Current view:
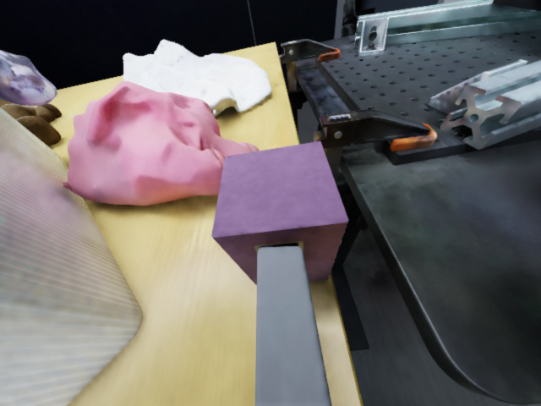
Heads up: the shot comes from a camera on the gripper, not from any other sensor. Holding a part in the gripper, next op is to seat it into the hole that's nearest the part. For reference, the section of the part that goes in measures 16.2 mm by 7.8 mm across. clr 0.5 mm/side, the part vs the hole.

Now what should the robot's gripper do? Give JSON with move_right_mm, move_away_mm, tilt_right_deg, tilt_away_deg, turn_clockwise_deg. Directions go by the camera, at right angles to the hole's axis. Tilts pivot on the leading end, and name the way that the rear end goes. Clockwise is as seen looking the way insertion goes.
{"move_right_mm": 0.0, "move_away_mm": 11.2, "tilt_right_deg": 0, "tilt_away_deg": 10, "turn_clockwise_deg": -2}

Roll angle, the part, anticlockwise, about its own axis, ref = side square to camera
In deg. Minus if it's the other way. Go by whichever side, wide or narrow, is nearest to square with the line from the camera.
3
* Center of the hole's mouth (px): [279, 248]
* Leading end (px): [279, 250]
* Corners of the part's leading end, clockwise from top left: [257, 246], [299, 242], [300, 254], [260, 258]
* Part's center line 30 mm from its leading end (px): [287, 353]
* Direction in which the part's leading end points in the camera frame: [-0.03, -0.68, 0.73]
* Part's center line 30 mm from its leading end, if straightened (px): [287, 354]
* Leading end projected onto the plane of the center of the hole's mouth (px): [278, 236]
